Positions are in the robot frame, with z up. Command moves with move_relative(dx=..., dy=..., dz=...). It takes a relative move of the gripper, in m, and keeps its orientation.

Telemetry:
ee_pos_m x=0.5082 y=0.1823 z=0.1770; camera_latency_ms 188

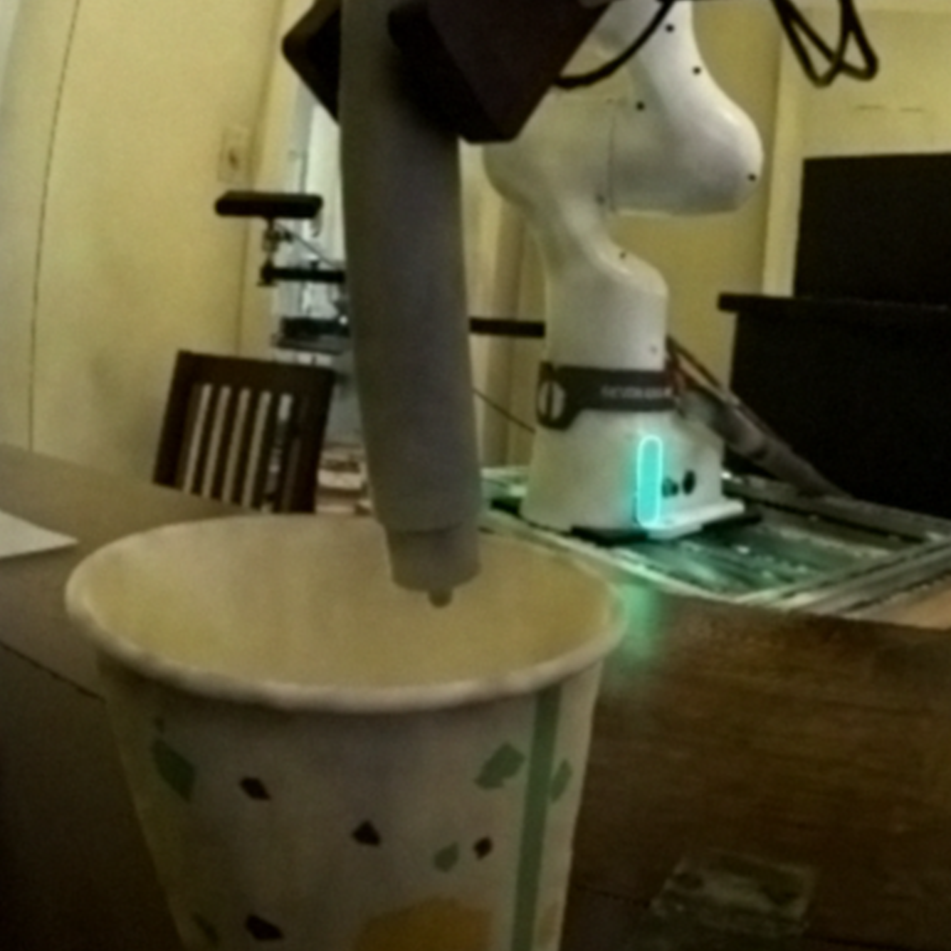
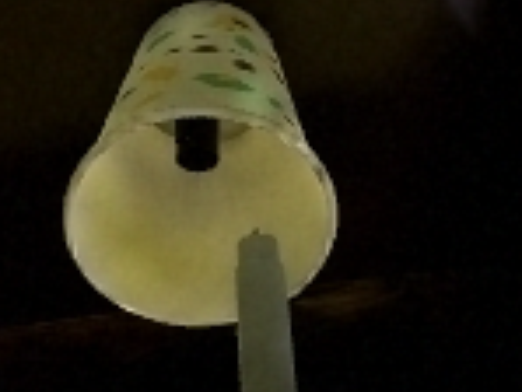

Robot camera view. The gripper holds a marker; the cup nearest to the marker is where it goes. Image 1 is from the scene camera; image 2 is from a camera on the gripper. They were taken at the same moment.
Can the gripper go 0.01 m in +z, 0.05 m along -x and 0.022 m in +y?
move_relative(dx=-0.0500, dy=0.0220, dz=0.0100)
